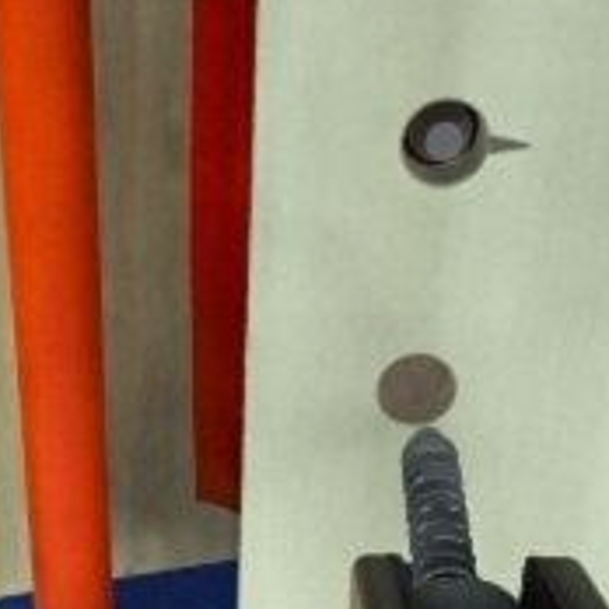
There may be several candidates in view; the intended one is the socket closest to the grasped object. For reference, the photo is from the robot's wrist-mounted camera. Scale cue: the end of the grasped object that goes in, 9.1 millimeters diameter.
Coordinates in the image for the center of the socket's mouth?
[416, 390]

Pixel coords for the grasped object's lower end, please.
[427, 440]

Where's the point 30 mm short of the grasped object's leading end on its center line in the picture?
[444, 568]

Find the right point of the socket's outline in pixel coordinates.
[453, 382]

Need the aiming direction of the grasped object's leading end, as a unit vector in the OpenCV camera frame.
[0.05, -0.67, 0.74]

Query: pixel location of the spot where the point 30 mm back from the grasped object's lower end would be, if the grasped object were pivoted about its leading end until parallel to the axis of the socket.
[447, 543]

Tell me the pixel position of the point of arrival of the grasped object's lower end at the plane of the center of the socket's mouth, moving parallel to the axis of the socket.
[421, 413]

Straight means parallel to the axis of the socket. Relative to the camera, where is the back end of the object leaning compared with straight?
Away from the camera

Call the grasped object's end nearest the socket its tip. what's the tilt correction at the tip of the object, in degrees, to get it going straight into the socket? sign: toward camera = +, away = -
-8°

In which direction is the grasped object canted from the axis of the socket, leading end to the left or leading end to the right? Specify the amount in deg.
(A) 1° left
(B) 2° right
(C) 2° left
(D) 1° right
B

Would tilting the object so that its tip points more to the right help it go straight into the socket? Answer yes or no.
no

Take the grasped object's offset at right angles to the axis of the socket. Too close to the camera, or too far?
Too far.

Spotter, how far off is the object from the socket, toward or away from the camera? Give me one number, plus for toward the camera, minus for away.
-4.5 mm
